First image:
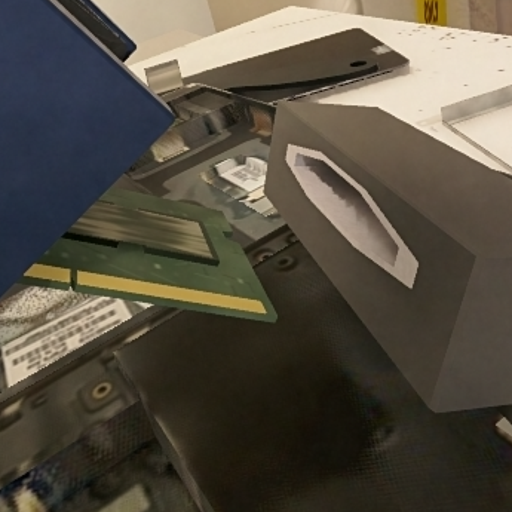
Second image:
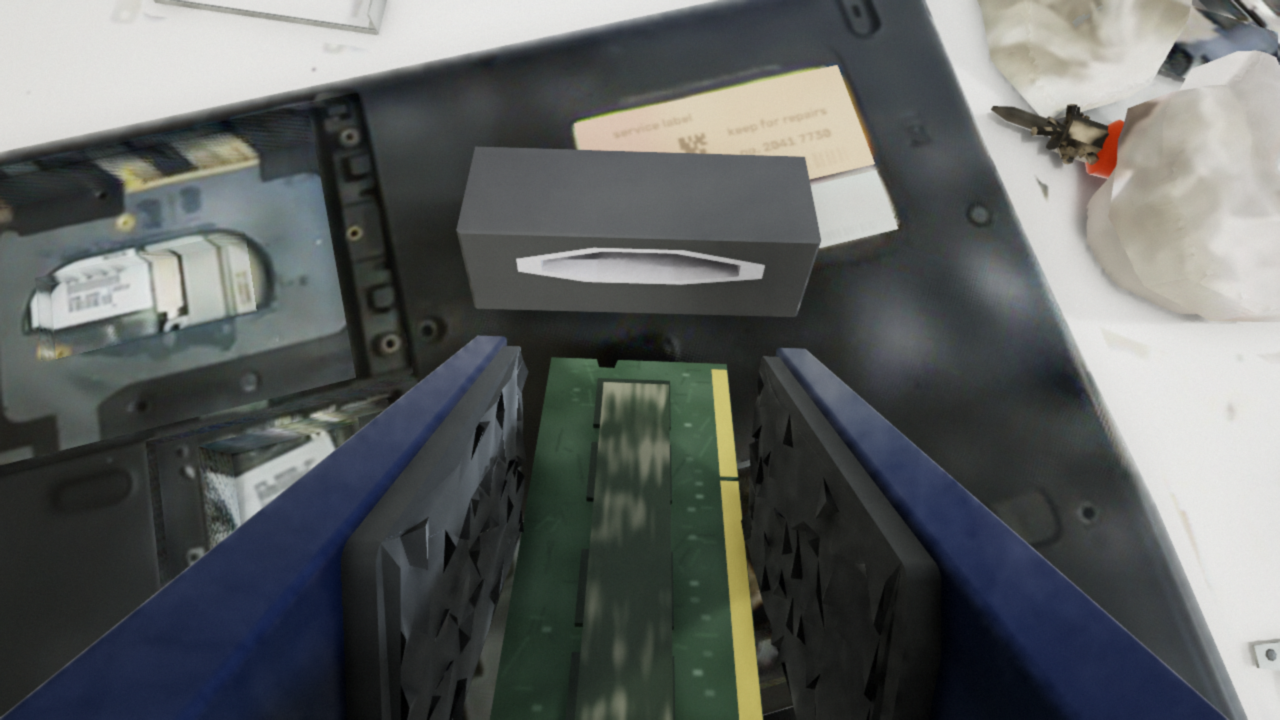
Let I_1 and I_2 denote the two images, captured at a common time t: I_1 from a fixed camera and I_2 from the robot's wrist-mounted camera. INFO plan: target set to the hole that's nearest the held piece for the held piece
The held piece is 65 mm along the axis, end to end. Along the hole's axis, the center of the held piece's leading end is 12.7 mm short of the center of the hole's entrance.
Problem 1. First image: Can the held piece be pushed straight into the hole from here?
Not yet. Swing the held piece's tail end 11.4° toward the bottom of the picture and 4.8° further from the camera, pivoting on its leading end. Move the held piece 8.6 mm toward the top of the picture and 4.3 mm nearer to the camera. Then guide it straight in.
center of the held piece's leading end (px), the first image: [244, 258]
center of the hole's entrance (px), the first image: [337, 197]
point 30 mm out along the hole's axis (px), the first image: [126, 195]
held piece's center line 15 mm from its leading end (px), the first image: [142, 238]
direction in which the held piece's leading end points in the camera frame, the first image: [0.91, 0.23, 0.34]
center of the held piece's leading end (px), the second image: [639, 363]
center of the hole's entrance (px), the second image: [640, 266]
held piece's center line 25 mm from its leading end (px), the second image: [635, 482]
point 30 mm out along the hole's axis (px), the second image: [639, 422]
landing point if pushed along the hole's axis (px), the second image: [639, 304]
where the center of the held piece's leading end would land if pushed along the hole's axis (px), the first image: [325, 256]
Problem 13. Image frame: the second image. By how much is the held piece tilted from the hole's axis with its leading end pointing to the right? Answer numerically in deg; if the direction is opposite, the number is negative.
0.8
